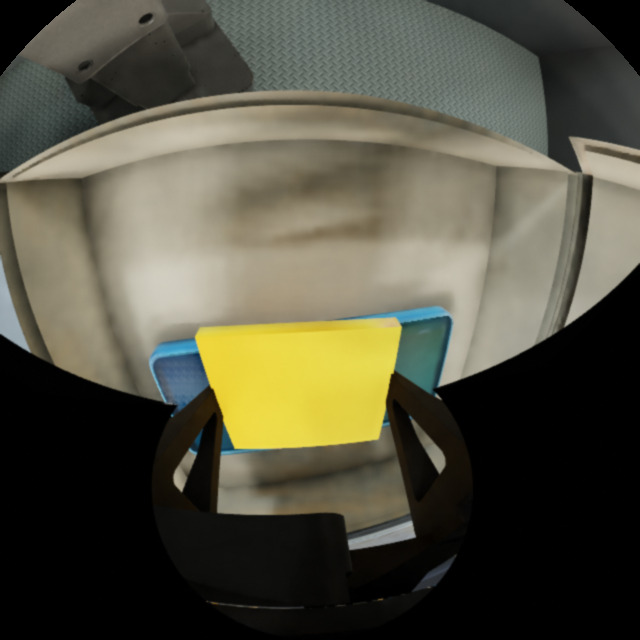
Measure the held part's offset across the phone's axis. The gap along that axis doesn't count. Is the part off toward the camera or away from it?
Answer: toward

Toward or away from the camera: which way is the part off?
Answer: Toward the camera

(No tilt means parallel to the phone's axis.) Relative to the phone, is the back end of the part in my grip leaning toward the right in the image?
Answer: No

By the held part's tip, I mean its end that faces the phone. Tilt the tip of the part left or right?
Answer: Left

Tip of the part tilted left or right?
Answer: Right

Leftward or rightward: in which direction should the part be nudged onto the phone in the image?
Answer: Rightward

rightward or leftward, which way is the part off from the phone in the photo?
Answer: leftward

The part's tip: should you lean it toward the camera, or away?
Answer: away
